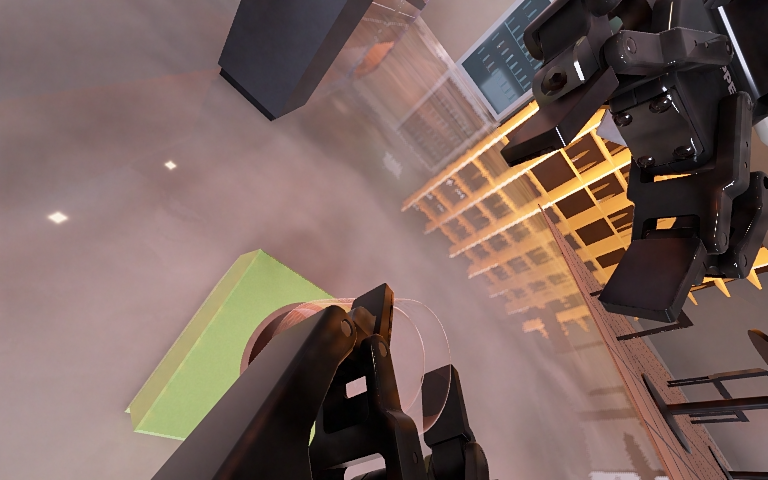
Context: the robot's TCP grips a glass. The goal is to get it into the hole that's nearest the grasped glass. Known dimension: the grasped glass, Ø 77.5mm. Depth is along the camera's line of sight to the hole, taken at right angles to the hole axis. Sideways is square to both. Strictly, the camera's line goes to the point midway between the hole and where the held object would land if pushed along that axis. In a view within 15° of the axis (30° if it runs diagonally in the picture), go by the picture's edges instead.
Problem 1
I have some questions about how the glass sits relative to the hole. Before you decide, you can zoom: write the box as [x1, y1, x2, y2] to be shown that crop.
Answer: [170, 190, 460, 480]
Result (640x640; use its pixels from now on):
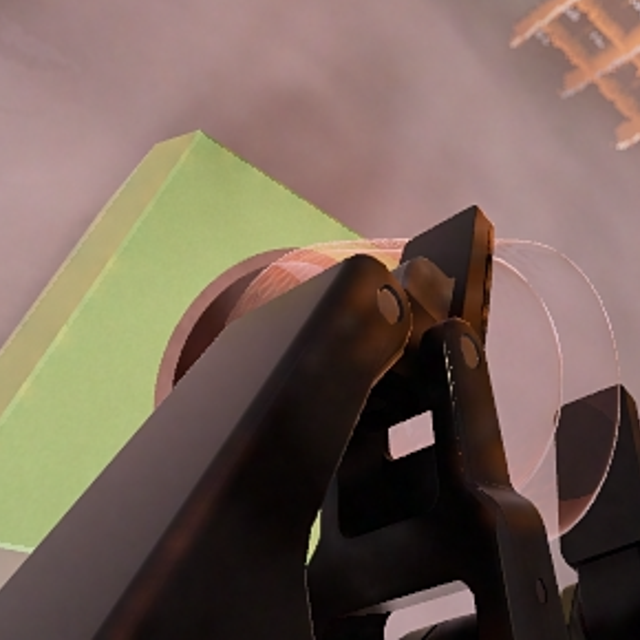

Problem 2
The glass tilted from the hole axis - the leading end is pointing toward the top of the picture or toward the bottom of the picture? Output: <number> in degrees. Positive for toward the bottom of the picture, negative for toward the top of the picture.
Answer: 4

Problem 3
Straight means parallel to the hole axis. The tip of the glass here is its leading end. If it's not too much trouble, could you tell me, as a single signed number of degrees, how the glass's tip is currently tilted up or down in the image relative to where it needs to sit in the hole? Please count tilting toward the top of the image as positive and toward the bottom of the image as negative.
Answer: -4°

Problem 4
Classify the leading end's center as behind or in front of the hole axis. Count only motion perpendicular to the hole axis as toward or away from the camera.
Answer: In front

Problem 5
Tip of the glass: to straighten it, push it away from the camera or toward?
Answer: Toward

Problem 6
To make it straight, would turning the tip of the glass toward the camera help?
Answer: Yes

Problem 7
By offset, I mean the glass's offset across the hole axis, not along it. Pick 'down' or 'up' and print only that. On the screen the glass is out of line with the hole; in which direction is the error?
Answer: up

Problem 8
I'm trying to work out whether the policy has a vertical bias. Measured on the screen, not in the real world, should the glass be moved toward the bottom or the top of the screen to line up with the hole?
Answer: Bottom
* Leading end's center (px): (330, 361)
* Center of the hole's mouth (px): (282, 369)
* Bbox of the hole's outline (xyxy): [171, 262, 368, 490]
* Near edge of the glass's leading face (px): (221, 329)
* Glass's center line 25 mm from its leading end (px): (372, 365)
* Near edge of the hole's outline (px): (184, 342)
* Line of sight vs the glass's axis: 30 degrees
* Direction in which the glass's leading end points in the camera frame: [-0.68, 0.26, 0.69]
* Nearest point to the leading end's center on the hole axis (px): (335, 385)
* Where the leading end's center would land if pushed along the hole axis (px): (278, 347)
